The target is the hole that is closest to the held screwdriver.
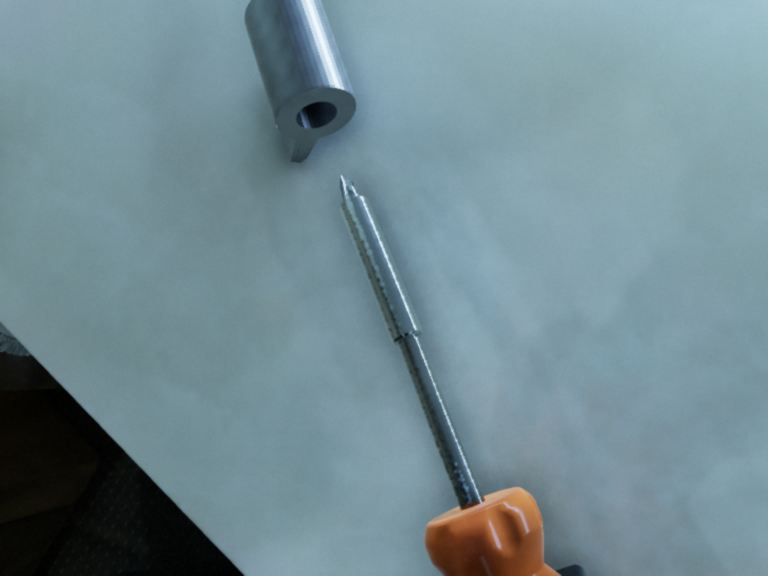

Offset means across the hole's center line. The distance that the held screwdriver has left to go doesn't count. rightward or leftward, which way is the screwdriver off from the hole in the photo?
rightward
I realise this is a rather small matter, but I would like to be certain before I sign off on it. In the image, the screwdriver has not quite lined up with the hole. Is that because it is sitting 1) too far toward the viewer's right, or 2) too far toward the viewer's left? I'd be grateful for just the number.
1
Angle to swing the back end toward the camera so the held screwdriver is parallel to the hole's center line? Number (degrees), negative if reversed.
-7
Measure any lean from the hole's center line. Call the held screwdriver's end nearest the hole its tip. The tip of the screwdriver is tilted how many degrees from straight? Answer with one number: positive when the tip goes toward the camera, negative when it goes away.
-7°
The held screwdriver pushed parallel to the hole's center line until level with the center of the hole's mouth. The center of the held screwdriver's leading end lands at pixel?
(321, 113)
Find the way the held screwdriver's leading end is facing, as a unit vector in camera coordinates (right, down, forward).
[-0.34, -0.87, 0.34]
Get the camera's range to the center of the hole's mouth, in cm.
17.9 cm
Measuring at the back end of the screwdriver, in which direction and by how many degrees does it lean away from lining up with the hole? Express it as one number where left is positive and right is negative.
-3°
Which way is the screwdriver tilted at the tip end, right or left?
Left
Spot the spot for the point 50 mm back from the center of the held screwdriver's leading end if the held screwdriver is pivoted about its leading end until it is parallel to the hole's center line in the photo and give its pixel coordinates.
(390, 321)
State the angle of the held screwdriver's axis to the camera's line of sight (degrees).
57°
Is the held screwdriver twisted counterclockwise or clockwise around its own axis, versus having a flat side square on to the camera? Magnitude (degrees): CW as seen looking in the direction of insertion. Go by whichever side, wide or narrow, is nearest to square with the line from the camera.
clockwise, 1°
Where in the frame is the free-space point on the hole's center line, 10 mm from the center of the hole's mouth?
(325, 141)
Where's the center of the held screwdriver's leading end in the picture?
(342, 175)
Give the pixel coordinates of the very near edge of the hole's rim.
(312, 103)
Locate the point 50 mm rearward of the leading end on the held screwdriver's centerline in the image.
(397, 314)
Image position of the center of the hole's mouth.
(316, 115)
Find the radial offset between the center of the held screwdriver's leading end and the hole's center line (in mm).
2 mm
